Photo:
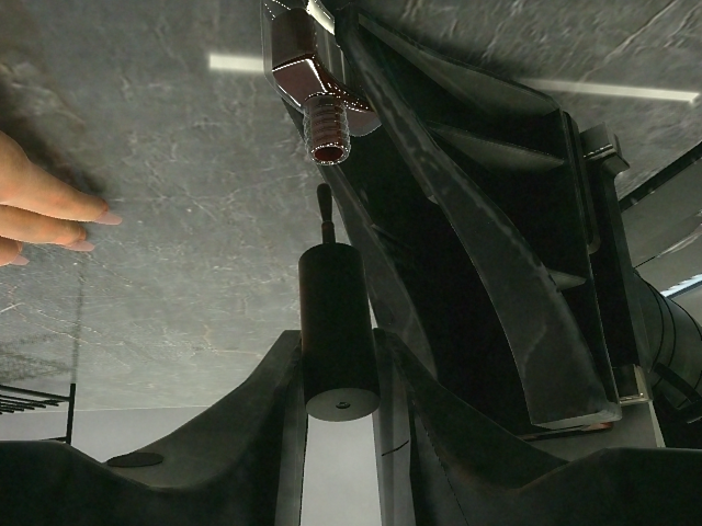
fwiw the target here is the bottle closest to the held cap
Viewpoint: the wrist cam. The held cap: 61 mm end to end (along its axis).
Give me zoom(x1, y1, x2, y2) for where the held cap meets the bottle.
zoom(250, 130, 430, 310)
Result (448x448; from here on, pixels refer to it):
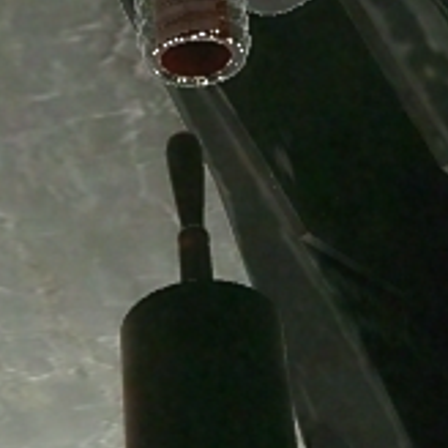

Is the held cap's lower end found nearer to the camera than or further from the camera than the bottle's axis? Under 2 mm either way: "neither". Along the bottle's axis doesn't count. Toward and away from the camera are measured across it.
neither

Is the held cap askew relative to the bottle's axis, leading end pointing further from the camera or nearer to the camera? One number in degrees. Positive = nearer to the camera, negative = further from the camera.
-18

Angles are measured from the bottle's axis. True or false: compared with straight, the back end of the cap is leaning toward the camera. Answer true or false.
true
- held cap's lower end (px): (183, 141)
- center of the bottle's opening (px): (195, 59)
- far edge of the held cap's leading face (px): (184, 154)
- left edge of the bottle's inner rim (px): (160, 61)
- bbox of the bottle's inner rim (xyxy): [160, 40, 230, 77]
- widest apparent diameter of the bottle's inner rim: 70 px
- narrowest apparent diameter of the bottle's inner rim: 36 px
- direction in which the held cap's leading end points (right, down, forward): [-0.09, -0.78, 0.62]
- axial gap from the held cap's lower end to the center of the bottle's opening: 9.3 mm
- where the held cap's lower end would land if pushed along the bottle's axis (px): (178, 61)
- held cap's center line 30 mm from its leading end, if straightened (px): (201, 420)
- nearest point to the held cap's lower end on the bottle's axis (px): (201, 139)
